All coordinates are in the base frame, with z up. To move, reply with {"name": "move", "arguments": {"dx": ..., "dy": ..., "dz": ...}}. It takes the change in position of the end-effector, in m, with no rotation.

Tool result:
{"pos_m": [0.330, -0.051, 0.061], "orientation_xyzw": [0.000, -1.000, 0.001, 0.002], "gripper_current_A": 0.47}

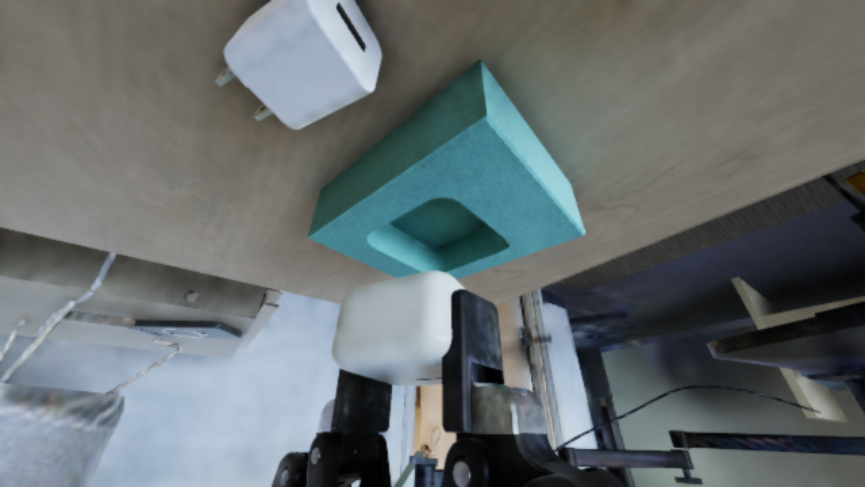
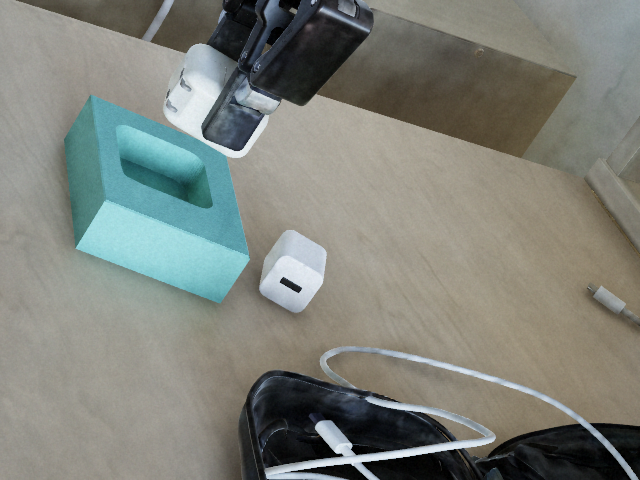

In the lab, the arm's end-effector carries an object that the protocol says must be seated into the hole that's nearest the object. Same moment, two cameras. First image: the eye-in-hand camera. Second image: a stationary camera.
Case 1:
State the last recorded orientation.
[0.000, -1.000, 0.001, 0.002]
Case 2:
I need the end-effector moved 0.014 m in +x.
{"name": "move", "arguments": {"dx": 0.014, "dy": 0.000, "dz": 0.000}}
